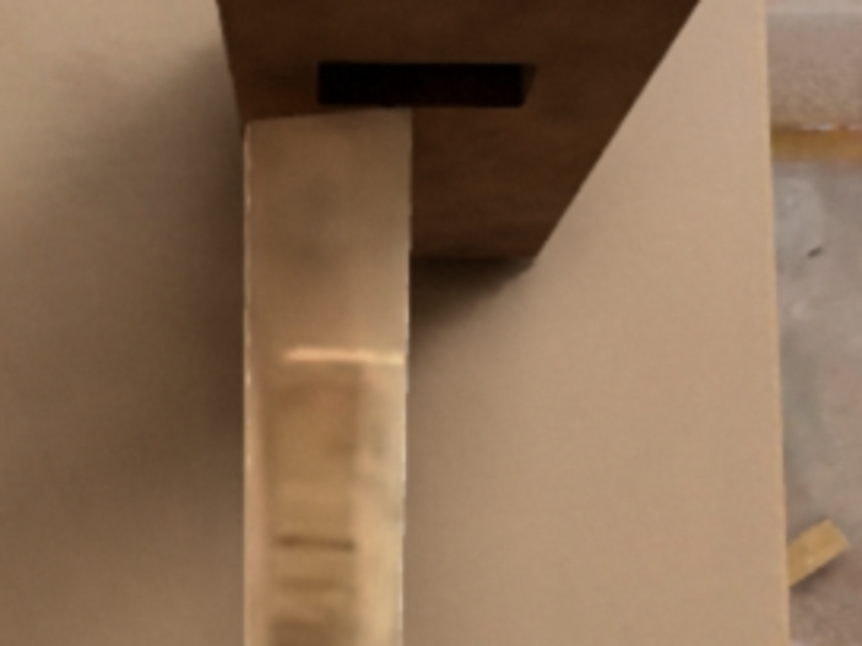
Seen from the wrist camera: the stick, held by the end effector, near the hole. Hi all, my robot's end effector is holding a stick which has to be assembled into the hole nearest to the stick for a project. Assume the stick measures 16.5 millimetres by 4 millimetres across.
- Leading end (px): [331, 112]
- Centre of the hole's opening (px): [423, 85]
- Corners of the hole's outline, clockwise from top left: [314, 61], [541, 63], [523, 107], [315, 105]
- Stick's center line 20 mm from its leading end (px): [332, 309]
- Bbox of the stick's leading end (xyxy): [249, 104, 413, 119]
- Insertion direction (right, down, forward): [0.01, -0.98, 0.20]
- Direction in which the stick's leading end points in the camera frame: [-0.01, -1.00, 0.10]
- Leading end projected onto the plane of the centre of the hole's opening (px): [331, 92]
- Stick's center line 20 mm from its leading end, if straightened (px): [330, 304]
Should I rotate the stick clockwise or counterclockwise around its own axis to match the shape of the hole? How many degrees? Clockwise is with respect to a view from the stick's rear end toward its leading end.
0°
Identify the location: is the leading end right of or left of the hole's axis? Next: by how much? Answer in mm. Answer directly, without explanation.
9 mm left
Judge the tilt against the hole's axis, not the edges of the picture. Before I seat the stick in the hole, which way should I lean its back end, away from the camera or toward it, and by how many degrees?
Toward the camera, by 6 degrees.
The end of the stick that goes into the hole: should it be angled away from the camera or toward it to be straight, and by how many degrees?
Away from the camera, 6°
